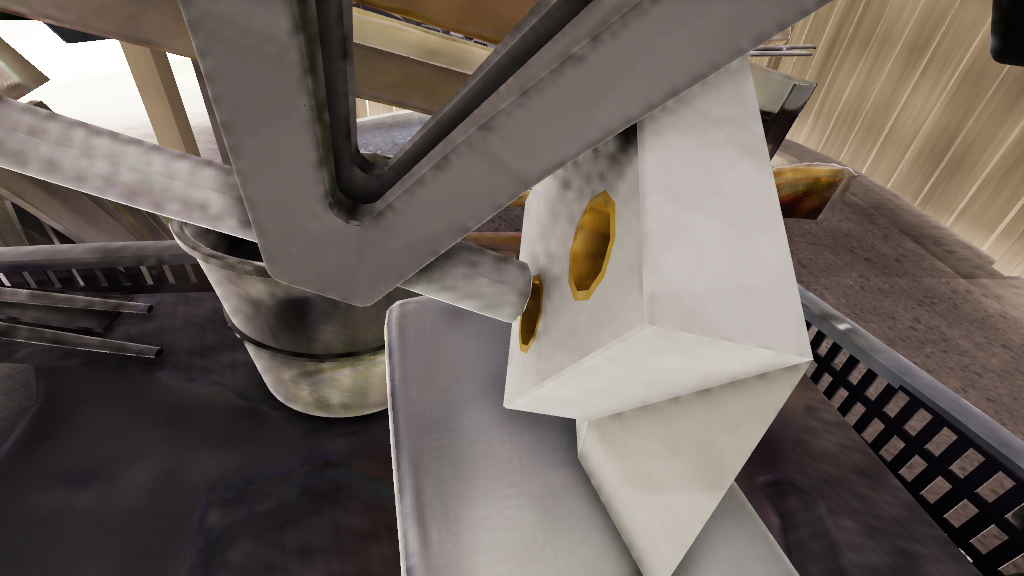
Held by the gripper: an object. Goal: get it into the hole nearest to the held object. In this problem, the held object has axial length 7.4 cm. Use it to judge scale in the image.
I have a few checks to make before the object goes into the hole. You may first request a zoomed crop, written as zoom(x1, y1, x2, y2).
zoom(440, 200, 610, 370)
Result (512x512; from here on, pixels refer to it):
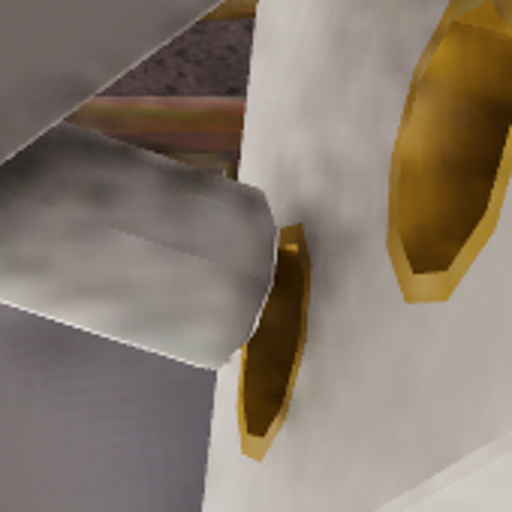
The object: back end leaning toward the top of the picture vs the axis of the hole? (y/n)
Yes
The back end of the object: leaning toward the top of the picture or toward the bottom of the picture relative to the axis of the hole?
Up
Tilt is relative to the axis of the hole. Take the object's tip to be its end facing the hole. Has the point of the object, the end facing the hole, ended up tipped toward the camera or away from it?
Away from it
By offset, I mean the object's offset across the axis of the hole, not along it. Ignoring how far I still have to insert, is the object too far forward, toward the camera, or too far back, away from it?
It's too far forward.
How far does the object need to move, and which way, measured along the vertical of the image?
3.0 mm toward the bottom
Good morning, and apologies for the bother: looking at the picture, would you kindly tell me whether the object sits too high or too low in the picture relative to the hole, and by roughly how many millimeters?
Too high, by 3.0 mm
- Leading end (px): (239, 281)
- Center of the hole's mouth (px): (271, 340)
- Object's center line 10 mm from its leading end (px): (83, 230)
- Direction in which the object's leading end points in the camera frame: [0.89, 0.29, 0.35]
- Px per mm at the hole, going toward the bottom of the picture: 16.4
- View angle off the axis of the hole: 75 degrees
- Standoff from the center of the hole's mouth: 3.1 mm
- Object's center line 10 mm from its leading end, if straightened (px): (74, 246)
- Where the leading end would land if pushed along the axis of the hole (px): (288, 292)
